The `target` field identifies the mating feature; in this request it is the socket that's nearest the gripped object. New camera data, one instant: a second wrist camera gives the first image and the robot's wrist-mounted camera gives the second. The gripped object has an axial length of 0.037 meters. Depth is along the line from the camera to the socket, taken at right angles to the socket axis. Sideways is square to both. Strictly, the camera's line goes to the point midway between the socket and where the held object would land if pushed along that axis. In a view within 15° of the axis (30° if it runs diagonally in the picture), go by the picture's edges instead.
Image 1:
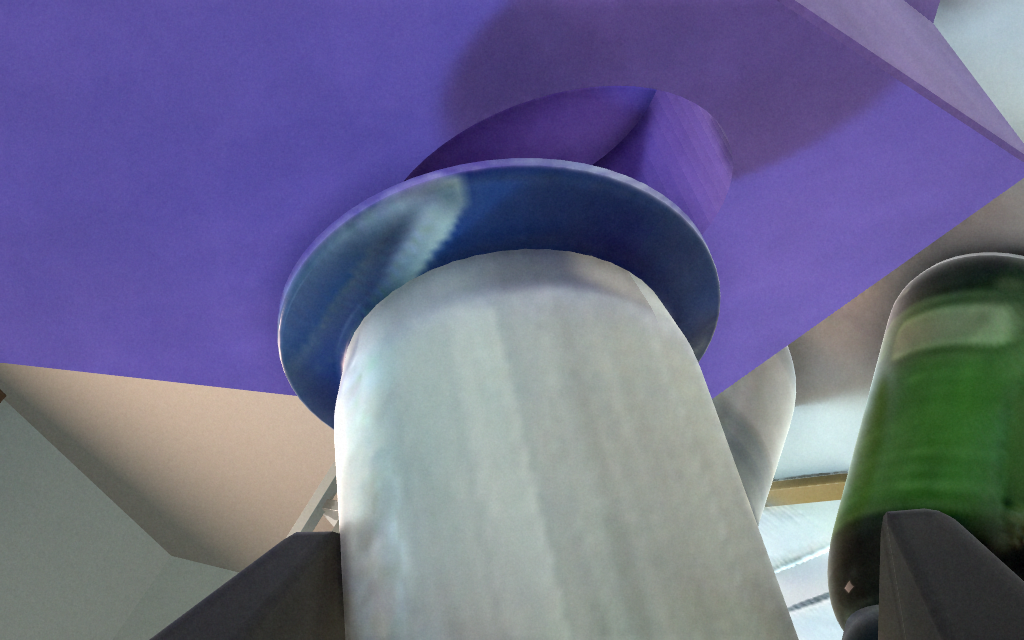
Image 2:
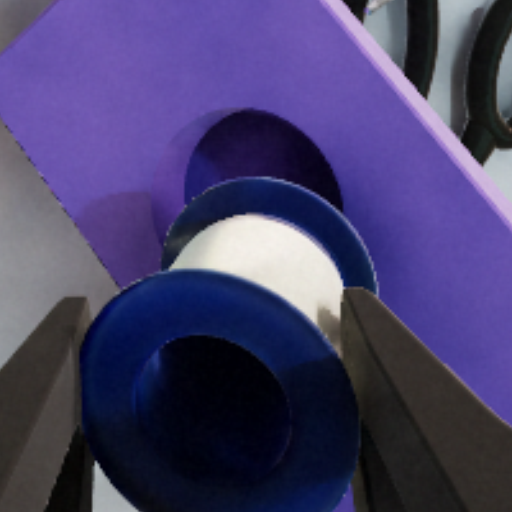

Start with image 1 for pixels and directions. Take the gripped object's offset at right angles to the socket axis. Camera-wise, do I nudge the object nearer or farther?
farther

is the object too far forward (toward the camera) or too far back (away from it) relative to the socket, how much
too far forward, 9.2 mm

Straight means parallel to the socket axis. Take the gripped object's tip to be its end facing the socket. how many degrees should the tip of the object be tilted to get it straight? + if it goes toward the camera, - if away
+10°

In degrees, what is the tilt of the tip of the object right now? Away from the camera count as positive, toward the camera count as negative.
+10°

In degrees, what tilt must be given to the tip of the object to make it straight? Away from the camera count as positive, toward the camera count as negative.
-10°

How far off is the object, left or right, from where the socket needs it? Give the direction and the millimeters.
6.8 mm left

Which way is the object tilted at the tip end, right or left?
Right

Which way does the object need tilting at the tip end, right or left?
Left

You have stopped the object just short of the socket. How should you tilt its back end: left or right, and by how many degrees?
Right, 5°
